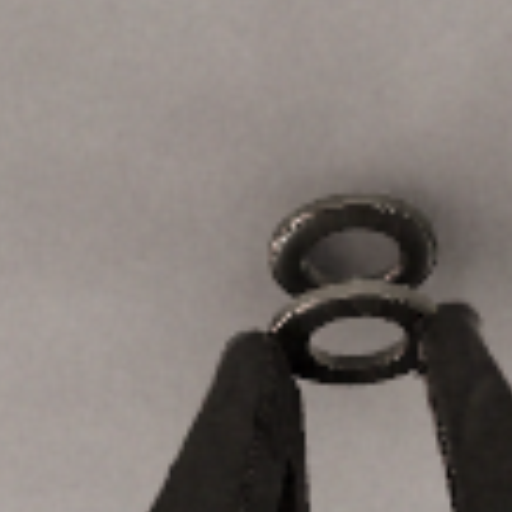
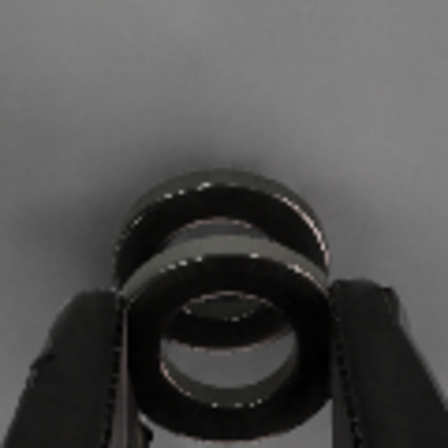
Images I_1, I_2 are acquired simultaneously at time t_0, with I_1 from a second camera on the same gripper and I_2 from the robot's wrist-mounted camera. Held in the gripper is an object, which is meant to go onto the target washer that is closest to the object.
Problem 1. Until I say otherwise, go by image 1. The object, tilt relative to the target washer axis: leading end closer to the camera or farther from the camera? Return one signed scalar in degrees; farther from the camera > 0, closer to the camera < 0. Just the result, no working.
-3

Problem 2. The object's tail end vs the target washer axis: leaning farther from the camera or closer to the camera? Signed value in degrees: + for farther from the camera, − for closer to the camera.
3

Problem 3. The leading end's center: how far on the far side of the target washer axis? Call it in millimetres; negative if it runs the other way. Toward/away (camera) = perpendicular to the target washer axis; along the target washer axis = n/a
2.1

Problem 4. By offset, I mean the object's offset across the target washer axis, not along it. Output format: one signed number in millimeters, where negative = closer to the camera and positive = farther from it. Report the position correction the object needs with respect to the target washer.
-2.1

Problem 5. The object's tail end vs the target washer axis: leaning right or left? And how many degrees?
0°

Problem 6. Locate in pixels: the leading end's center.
(356, 330)

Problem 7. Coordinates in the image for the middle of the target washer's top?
(354, 262)

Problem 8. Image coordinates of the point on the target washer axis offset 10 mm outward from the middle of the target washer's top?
(361, 335)

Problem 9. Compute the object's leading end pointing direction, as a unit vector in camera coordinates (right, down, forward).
[-0.09, -0.83, 0.56]

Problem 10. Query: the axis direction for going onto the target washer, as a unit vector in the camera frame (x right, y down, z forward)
[-0.09, -0.79, 0.60]

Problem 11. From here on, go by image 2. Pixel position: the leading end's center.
(228, 333)

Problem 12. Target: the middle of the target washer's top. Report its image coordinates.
(220, 273)

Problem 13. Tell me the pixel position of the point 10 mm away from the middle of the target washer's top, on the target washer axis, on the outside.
(221, 376)

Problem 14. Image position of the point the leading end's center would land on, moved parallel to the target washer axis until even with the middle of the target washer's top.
(227, 255)

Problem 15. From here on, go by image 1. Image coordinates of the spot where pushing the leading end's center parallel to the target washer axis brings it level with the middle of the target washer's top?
(351, 274)
